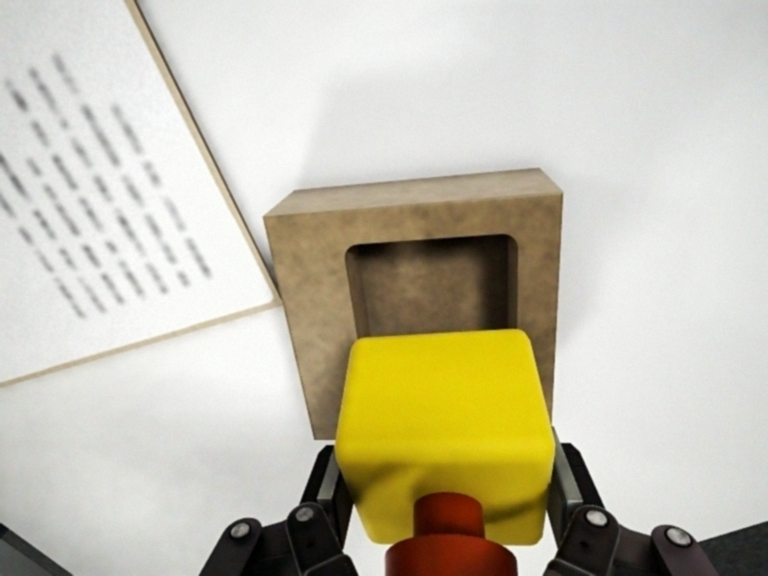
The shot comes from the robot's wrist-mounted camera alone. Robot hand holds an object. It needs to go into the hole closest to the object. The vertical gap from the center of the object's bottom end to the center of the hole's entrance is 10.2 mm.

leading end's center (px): (442,383)
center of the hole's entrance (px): (433,316)
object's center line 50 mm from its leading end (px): (447,494)
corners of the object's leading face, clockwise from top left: (356,335), (521,325), (517,424), (381,428)
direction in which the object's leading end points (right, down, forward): [0.07, -0.63, 0.77]
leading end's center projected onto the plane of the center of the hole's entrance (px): (442,369)
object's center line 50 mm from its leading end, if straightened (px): (443,473)

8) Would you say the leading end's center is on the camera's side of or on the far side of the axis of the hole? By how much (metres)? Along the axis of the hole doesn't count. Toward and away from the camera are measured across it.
far side, 0.0282 m

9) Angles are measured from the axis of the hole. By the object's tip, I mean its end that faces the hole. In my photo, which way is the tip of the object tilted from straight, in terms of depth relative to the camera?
Toward the camera

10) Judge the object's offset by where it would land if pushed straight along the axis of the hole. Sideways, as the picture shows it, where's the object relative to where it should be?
Too far right

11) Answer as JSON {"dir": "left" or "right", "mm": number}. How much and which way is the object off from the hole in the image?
{"dir": "right", "mm": 4.1}

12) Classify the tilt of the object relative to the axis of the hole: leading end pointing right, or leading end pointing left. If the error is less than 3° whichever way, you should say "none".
none

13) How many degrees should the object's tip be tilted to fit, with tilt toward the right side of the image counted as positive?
1.5°

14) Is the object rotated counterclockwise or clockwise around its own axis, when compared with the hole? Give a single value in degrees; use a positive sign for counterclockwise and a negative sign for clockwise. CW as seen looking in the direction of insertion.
0.9

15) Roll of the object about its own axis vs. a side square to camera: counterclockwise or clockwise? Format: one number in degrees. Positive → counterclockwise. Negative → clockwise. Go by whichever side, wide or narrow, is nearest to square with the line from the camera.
2.7
